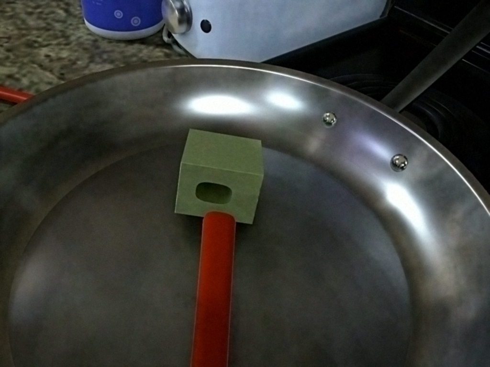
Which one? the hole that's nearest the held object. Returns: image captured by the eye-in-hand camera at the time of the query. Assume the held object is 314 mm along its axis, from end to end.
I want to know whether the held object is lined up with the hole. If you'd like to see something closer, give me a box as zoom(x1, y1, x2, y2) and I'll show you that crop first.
zoom(130, 160, 290, 320)
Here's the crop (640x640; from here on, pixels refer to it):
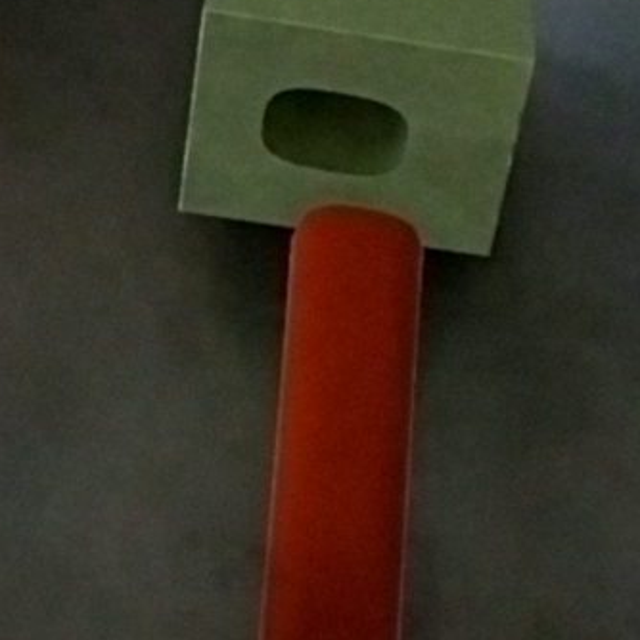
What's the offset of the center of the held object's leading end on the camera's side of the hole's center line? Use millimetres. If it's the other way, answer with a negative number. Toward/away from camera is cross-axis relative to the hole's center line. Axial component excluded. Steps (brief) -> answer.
Leading end at [359, 216], hole at [334, 132]
Gap along the axis ≈ 28.3 mm
Pushed straight in, it lands at [368, 103]
Its miss has a component of 32.0 px toward the camera
Scale that way ≈ 6.0 px/mm
Offset = 32.0 / 6.0 = 5.3 mm
Final answer: 5.3
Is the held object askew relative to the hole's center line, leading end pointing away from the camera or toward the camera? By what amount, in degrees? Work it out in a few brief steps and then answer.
Leading end at [359, 216]
50 mm back along its center line: [334, 549]
If it were straight, that would be at [336, 489]
The difference has a component of 65.4 px away from the camera
At about 7.07 px/mm, that's 65.4 / 7.07 = 9.3 mm
Its back end leans asin(9.3 / 50) = 11° that way, so its leading end points toward the camera
Final answer: toward, 11°
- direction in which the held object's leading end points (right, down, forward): [0.01, -0.66, 0.76]
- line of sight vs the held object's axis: 45°
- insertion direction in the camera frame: [0.00, -0.50, 0.86]
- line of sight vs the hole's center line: 32°
